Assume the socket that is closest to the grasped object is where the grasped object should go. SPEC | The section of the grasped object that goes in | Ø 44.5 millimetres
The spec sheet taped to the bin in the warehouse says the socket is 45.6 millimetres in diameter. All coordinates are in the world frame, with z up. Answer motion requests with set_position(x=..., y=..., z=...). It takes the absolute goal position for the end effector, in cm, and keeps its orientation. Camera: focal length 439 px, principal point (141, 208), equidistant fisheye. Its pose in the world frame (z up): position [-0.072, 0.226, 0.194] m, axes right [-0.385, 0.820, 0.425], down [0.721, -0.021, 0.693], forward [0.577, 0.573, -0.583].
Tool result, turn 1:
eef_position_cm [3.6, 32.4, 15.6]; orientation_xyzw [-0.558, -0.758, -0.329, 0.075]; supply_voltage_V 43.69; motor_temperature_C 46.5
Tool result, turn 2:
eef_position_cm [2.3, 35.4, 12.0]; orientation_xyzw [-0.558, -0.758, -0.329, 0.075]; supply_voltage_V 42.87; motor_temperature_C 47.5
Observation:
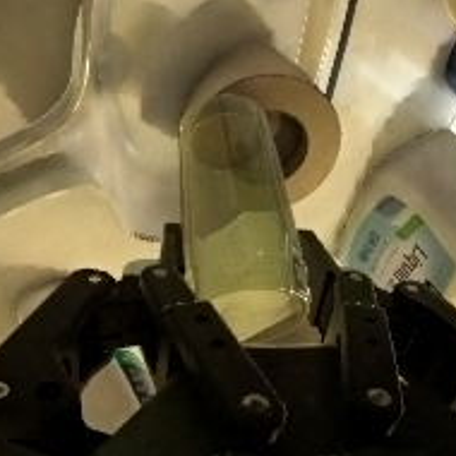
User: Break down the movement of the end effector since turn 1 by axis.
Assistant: [-1.3, 3.0, -3.6]

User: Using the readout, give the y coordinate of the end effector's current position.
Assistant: 35.4 cm

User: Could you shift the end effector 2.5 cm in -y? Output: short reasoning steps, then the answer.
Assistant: Now at [2.3, 35.4, 12.0]
Move by [0.0, -2.5, 0.0]
x: 2.3 + 0.0 = 2.3
y: 35.4 - 2.5 = 32.9
z: 12.0 + 0.0 = 12.0
Final answer: set_position(x=2.3, y=32.9, z=12.0)
